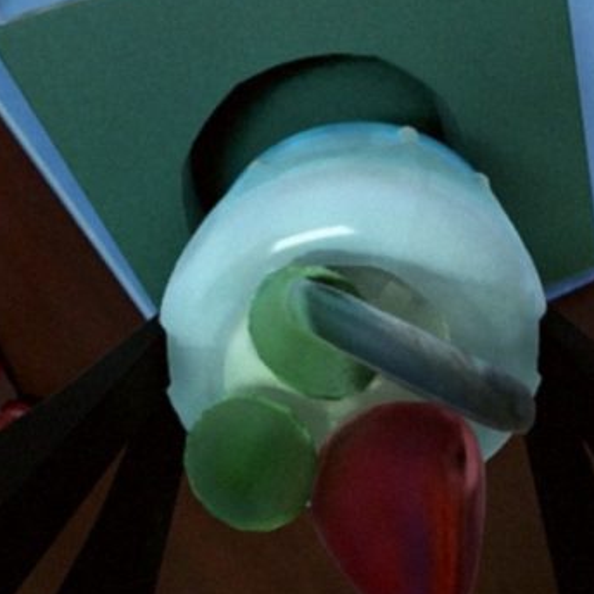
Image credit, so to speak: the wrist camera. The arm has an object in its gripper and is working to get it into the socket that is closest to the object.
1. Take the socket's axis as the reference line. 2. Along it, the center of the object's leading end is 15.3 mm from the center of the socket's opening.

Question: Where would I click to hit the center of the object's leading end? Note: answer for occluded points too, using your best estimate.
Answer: (361, 263)

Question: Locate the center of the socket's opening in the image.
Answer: (335, 194)

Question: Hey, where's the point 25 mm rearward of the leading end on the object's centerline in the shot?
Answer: (358, 334)

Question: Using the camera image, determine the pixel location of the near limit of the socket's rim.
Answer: (290, 57)

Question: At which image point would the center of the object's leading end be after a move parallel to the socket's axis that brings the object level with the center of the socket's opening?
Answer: (350, 228)

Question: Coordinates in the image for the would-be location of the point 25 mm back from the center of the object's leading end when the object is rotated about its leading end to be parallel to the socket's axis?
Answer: (387, 340)

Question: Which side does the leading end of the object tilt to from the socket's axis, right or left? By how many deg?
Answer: 10 deg right

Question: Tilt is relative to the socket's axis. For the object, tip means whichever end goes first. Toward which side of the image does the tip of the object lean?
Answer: Right

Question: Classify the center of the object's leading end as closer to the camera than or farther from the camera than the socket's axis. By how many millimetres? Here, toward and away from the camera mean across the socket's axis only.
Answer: 10.6 mm farther

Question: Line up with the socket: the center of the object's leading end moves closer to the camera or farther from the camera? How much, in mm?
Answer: 10.6 mm closer

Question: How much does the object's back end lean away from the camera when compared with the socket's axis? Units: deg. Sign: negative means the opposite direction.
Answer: -7

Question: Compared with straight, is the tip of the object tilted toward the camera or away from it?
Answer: The tip is tilted 7° away from the camera.

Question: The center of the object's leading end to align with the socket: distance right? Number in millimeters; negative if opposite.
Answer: -0.8

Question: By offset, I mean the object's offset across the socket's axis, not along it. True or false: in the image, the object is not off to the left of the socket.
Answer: True
